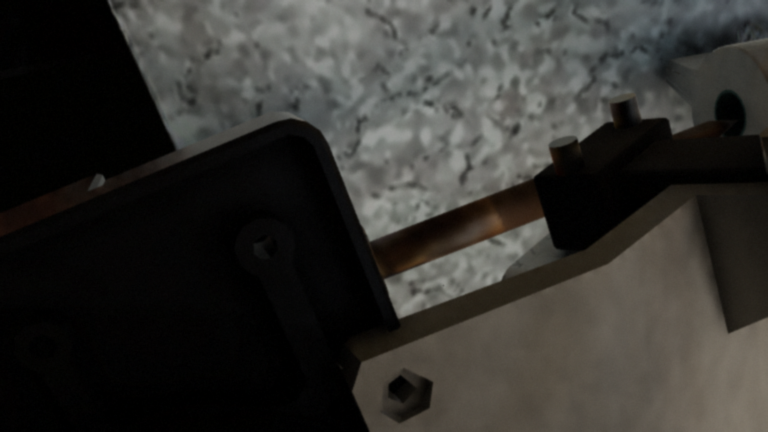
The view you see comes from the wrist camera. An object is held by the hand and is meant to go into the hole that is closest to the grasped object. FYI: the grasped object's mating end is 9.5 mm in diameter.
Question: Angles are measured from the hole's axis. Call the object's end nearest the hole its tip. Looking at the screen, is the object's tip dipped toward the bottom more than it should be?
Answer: No
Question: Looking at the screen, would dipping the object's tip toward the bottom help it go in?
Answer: Yes
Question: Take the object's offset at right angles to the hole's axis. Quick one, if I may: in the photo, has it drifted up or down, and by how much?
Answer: Down, 2 mm
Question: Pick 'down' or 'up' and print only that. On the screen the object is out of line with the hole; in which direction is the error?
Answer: down
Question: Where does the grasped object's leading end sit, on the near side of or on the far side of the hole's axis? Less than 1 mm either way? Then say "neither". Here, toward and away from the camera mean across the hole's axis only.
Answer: near side
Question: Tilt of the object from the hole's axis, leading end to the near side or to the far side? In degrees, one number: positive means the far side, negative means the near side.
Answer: -3
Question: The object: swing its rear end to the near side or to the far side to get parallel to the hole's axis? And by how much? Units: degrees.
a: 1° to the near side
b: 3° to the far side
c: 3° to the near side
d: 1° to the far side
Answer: c
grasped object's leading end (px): x=738, y=120
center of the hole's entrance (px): x=729, y=115
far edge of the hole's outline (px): x=716, y=118
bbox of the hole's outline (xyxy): [716, 92, 744, 138]
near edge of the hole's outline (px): x=744, y=112
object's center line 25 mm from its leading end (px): x=643, y=157
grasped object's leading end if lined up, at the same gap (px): x=724, y=116
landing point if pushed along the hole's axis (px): x=743, y=119
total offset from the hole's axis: 5 mm
